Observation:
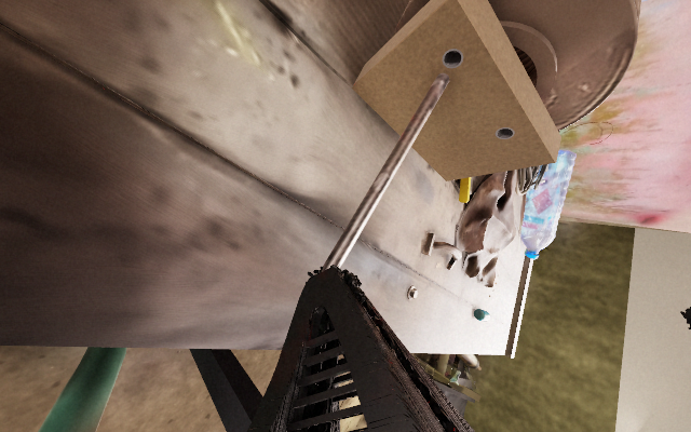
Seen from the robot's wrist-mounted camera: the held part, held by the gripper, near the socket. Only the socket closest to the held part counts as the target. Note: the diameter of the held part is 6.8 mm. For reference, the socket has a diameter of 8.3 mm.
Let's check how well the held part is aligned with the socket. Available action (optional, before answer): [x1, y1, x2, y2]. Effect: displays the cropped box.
[400, 30, 510, 140]
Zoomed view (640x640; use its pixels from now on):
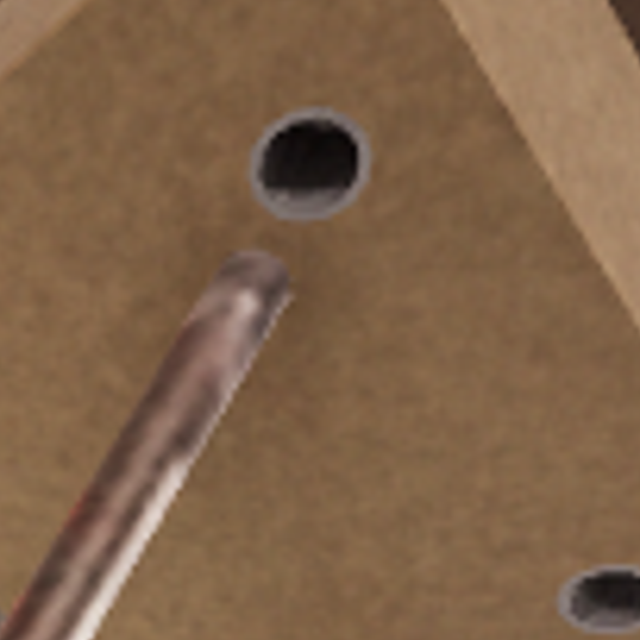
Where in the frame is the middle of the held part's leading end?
(252, 284)
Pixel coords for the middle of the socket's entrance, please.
(308, 166)
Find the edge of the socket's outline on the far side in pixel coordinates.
(290, 211)
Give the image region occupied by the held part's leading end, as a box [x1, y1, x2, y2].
[214, 248, 291, 317]
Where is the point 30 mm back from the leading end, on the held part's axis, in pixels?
(97, 546)
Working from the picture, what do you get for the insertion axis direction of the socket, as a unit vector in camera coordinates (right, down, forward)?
[0.41, -0.87, 0.27]
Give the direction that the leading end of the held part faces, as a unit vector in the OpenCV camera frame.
[0.51, -0.84, 0.20]
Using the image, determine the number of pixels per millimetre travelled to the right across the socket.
11.8
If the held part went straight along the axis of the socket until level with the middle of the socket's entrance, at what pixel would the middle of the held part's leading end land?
(286, 201)
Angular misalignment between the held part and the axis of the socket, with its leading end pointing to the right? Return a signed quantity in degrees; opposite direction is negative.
+6.9
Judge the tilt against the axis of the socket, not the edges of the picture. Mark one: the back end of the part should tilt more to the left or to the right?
right
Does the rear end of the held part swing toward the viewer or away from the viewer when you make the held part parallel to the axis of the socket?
toward
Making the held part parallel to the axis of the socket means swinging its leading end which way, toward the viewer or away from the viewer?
away
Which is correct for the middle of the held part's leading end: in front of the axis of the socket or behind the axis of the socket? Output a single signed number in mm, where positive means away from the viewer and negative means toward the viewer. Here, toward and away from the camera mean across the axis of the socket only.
+3.5
